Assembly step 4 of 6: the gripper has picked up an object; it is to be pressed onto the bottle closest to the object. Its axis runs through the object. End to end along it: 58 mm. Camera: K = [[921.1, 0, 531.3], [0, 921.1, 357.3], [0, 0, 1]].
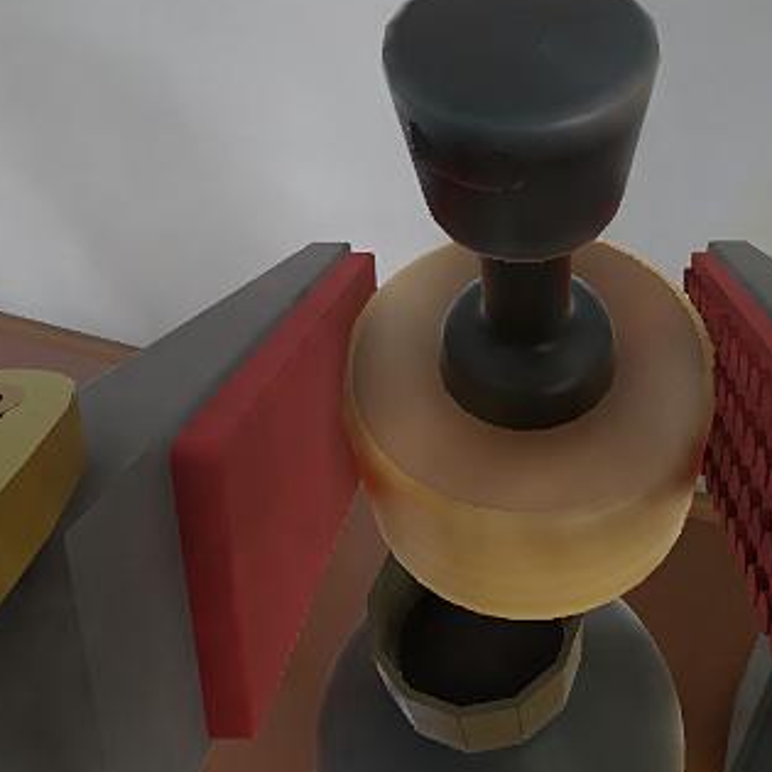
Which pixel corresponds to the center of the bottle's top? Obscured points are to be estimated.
(473, 605)
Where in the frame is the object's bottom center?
(530, 470)
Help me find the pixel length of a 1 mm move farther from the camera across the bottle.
6.5
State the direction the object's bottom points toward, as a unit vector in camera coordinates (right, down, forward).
[0.01, 0.61, 0.79]
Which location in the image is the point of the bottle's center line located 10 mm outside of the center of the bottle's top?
(467, 577)
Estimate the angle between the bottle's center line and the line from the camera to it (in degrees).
23°
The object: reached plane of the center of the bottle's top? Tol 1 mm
No
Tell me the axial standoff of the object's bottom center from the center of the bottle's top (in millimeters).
35.1 mm
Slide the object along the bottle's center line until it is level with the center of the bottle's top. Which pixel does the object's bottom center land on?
(537, 590)
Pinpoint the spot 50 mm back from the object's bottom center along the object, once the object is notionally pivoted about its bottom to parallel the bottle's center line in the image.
(513, 128)
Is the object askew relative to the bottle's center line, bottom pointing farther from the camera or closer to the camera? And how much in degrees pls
0°
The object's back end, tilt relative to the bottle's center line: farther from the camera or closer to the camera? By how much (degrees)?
0°
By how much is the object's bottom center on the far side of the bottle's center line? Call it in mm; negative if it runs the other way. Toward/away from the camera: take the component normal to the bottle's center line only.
1.0
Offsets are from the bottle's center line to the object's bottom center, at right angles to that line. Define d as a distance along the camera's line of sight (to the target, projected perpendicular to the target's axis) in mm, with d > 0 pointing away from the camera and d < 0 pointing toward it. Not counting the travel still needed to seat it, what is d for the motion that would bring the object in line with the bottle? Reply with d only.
-1.0
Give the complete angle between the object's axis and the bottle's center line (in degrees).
1°
